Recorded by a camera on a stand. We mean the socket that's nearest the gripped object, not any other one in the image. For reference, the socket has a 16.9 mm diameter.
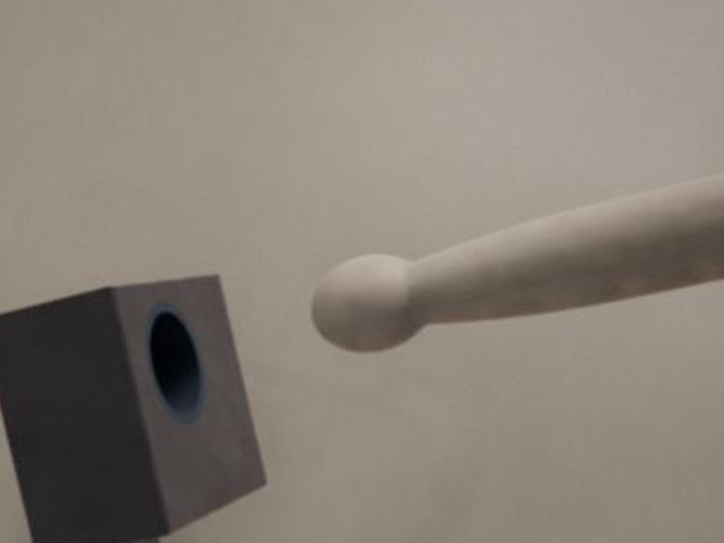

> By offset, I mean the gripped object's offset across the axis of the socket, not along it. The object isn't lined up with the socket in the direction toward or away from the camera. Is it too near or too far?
Too far
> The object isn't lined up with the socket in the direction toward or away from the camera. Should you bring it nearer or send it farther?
Nearer
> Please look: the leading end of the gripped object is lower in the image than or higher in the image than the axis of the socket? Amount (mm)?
2.3 mm higher
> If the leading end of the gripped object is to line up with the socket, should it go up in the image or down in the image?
down
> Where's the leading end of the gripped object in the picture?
[313, 316]
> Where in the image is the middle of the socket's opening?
[175, 363]
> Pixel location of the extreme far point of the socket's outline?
[197, 357]
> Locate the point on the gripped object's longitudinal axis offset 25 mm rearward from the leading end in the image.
[465, 283]
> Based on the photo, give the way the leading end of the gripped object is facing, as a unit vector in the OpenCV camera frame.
[-0.92, 0.18, 0.35]
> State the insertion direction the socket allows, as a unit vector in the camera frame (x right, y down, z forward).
[-0.91, 0.19, 0.37]
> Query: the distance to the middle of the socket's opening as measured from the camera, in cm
23.1 cm
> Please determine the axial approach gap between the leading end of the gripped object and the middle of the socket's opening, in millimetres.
23.0
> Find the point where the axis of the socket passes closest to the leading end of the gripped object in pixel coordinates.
[306, 333]
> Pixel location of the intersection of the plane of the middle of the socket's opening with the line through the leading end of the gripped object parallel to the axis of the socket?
[184, 346]
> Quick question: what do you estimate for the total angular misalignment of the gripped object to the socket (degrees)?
1
